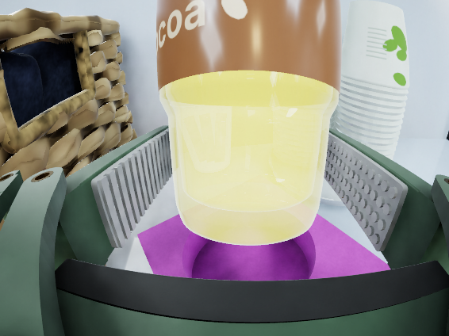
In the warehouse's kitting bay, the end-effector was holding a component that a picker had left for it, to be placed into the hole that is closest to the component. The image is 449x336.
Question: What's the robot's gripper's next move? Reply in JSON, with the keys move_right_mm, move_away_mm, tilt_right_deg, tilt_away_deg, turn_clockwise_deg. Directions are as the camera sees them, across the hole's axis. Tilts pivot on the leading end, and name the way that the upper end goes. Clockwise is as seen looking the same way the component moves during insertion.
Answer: {"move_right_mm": -0.4, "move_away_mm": -7.8, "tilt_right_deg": -5, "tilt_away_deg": -23, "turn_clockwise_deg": 0}

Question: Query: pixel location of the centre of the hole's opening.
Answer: [248, 248]

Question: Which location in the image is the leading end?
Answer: [246, 218]

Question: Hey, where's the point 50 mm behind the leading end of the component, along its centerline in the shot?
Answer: [249, 112]

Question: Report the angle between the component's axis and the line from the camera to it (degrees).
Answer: 68°

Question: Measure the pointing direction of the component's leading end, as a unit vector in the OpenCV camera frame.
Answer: [-0.01, 0.97, 0.25]

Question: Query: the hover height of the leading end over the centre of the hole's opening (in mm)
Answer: 13.9 mm

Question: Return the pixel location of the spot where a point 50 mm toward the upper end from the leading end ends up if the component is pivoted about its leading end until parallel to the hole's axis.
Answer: [239, 118]

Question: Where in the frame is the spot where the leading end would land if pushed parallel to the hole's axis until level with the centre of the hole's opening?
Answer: [248, 236]
